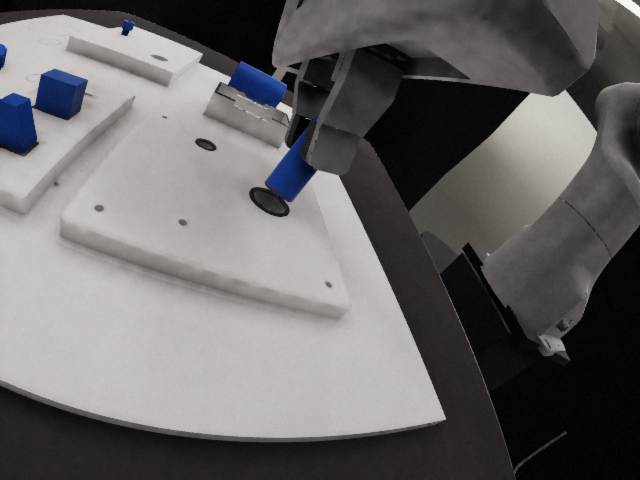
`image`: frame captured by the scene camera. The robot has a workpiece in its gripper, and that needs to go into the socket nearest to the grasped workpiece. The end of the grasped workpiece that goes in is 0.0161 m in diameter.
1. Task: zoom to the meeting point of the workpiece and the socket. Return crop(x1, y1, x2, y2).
crop(220, 140, 320, 240)
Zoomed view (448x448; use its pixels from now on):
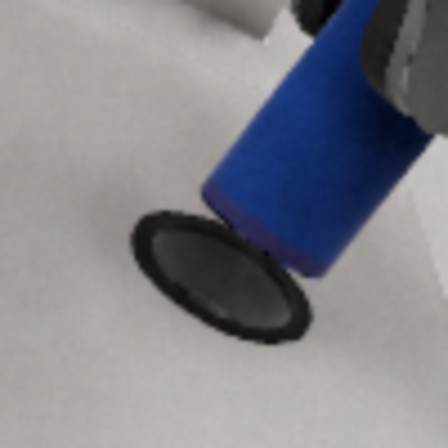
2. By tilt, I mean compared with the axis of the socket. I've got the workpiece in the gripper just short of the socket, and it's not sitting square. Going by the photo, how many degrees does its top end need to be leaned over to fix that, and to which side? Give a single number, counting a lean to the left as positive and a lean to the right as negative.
5°
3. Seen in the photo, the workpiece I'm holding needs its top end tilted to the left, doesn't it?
Yes
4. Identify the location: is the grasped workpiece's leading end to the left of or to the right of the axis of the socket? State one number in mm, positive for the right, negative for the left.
1
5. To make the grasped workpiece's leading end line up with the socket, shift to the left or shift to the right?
left
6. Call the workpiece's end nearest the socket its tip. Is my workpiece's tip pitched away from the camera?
No.
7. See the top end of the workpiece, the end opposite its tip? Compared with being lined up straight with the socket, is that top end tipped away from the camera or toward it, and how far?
Away from the camera, 17 degrees.
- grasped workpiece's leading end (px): (259,236)
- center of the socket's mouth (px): (223,275)
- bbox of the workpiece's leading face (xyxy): [196, 190, 320, 283]
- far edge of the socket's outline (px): (242,245)
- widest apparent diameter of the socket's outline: 159 px
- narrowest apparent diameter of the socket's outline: 74 px
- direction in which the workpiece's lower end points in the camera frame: [-0.62, 0.76, 0.19]
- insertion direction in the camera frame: [-0.54, 0.69, 0.47]
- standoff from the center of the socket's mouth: 7 mm
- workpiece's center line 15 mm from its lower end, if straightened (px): (332,121)
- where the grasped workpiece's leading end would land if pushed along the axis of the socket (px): (227,286)
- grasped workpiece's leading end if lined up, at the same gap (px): (254,225)
